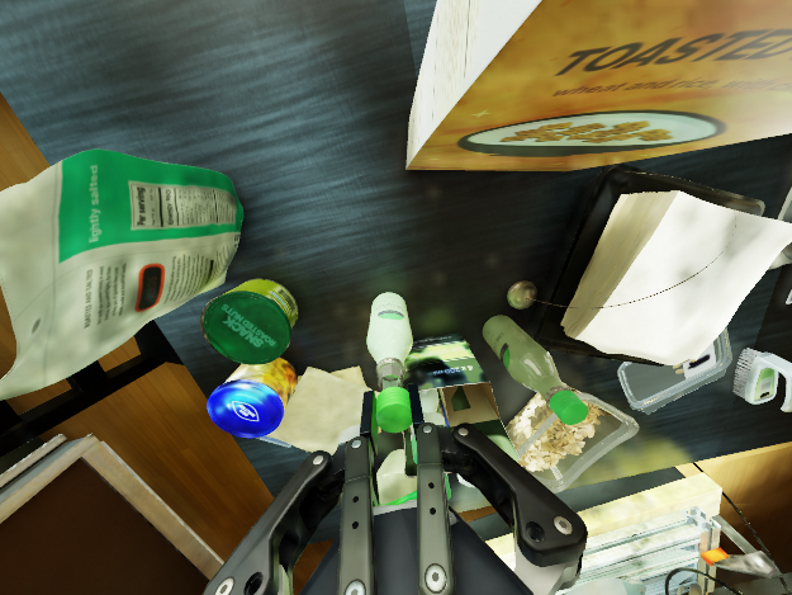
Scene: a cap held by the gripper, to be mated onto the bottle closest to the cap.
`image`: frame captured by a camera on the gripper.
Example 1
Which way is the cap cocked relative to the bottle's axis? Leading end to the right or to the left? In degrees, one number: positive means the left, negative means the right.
0
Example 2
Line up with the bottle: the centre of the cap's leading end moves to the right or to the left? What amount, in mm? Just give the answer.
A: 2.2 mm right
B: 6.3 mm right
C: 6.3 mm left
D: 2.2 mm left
D
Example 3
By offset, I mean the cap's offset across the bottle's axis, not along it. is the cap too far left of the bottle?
no
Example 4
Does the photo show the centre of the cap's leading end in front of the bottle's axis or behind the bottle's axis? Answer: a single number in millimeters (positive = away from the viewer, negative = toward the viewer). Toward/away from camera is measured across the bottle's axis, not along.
-2.2
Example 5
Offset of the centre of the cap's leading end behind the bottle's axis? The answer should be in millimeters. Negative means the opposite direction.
-2.2
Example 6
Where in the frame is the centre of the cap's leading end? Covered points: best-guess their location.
[394, 399]
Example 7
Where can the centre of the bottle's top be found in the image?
[390, 385]
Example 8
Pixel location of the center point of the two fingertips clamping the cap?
[393, 398]
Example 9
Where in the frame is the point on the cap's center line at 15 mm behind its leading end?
[394, 415]
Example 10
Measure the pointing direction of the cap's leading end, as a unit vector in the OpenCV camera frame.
[-0.06, -0.34, 0.94]
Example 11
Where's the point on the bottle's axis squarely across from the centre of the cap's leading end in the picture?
[391, 402]
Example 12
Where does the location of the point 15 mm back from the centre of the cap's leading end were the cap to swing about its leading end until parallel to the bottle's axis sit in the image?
[394, 416]
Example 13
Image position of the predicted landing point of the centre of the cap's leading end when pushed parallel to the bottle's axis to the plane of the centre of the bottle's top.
[393, 382]
